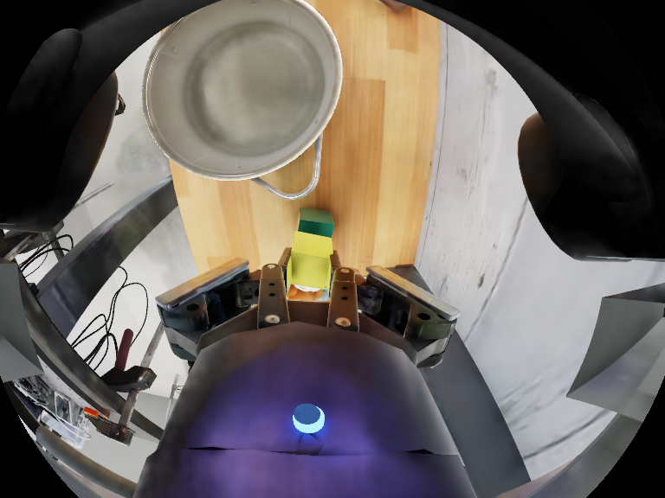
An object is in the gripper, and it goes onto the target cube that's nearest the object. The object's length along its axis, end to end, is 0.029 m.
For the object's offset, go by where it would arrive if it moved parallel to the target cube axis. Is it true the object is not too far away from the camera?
No
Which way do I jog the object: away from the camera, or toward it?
toward
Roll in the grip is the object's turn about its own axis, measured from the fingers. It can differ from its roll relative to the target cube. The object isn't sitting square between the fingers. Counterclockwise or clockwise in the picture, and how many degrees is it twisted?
Clockwise, 9°
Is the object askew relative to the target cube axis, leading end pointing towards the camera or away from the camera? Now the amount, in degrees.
1° towards
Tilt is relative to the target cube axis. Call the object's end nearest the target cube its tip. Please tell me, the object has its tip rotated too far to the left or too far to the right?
Too far to the right.
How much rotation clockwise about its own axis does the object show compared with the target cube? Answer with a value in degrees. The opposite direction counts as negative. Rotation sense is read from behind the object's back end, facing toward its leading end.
+2
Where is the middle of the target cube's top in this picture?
(314, 237)
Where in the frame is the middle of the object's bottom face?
(309, 249)
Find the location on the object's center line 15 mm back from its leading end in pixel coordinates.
(309, 260)
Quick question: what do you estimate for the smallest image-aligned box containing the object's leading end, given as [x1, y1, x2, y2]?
[289, 230, 331, 266]
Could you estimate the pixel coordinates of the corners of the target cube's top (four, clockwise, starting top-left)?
(299, 219), (334, 224), (327, 254), (294, 250)
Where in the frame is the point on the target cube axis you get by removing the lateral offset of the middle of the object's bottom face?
(315, 246)
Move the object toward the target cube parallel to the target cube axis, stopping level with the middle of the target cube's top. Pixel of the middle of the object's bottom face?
(309, 240)
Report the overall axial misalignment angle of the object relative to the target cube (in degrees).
3
